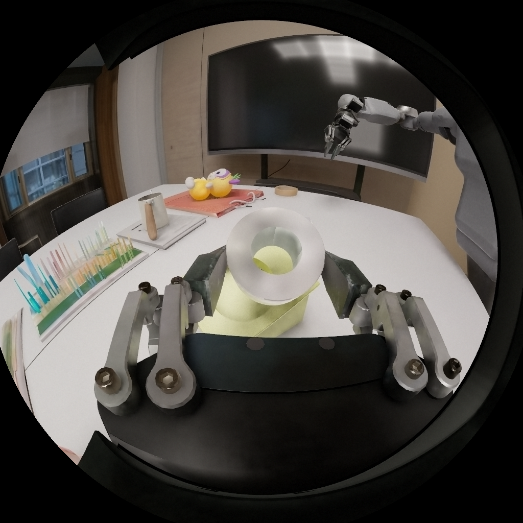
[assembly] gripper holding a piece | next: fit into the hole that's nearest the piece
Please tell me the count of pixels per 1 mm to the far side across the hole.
1.0
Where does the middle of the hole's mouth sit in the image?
(241,286)
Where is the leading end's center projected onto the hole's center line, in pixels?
(239,274)
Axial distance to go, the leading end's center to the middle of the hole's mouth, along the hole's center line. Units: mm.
Hard to tell at this size: probably 27 to 46 mm. A closer look would settle it.
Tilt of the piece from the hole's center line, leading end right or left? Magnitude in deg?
1° right
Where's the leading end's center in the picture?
(272,264)
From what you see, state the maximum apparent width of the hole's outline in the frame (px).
68
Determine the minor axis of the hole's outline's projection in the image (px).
65
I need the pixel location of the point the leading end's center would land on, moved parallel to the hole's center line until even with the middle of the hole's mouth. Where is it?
(269,278)
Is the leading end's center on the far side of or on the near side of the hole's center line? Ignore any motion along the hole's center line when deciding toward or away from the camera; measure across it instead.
far side
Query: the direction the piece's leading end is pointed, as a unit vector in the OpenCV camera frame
[-0.03, 0.30, 0.95]
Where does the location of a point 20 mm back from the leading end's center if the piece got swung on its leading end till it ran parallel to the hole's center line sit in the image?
(275,253)
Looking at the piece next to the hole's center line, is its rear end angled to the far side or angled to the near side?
near side
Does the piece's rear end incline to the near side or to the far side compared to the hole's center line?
near side
